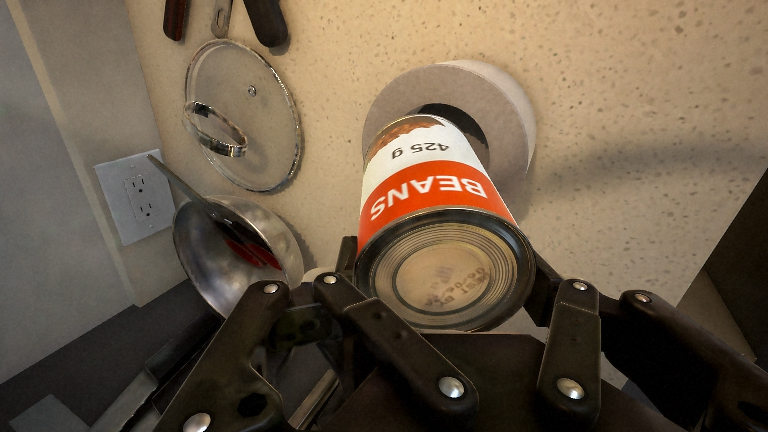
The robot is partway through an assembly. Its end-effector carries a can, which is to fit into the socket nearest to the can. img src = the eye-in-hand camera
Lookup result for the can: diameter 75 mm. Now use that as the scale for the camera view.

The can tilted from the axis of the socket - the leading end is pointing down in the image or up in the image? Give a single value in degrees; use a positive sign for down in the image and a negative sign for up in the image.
-6
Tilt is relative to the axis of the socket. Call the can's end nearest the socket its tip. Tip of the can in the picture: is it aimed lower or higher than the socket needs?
higher
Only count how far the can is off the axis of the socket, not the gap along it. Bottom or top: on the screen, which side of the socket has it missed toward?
bottom
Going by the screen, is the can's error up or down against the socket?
The error is down on the screen.
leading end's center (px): x=418, y=168
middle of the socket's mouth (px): x=436, y=157
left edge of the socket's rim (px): x=388, y=150
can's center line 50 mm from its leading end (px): x=426, y=206
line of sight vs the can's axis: 26 degrees
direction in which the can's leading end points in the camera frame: [-0.01, -0.55, 0.84]
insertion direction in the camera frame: [0.44, -0.41, 0.80]
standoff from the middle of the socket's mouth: 21.9 mm
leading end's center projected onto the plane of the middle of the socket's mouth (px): x=428, y=159
